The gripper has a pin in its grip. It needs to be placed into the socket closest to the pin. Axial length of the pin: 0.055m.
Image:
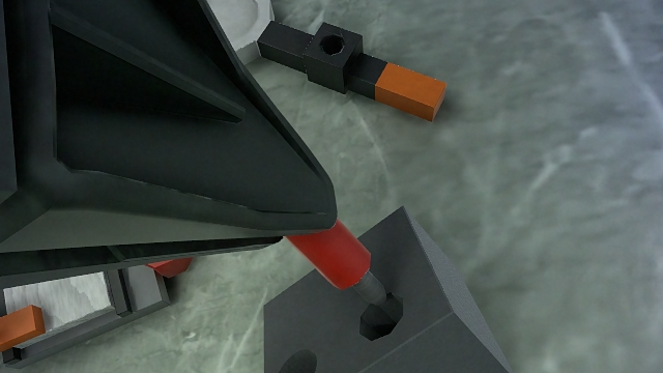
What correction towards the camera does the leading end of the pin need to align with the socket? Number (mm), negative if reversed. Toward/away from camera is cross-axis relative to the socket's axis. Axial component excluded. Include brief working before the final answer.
Leading end at (381, 299), socket at (381, 315)
Gap along the axis ≈ 2.0 mm
Pushed straight in, it lands at (385, 304)
Its miss has a component of 4.9 px away from the camera
Scale that way ≈ 2.37 px/mm
Offset = 4.9 / 2.37 = 2.1 mm
Answer: 2.1
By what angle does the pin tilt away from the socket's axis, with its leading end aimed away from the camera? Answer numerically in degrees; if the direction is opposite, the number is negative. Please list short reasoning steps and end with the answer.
If it were straight, the pin would be seen about 53° from end-on
It's seen about 54° from end-on
Its rear end leans 54 - 53 = 1° away from the camera, so its leading end points towards the camera
Answer: -1
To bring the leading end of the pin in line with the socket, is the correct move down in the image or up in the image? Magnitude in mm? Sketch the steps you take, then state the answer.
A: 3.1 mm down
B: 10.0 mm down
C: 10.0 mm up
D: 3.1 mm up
Leading end at (381, 299), socket at (381, 315)
Gap along the axis ≈ 2.0 mm
Pushed straight in, it lands at (385, 304)
Its miss has a component of 11.5 px up in the image
Scale that way ≈ 3.75 px/mm
Offset = 11.5 / 3.75 = 3.1 mm
Answer: A
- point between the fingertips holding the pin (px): (293, 173)
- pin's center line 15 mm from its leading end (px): (347, 265)
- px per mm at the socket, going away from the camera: 2.4
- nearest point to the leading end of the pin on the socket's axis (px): (376, 311)
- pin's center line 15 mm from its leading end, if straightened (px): (347, 266)
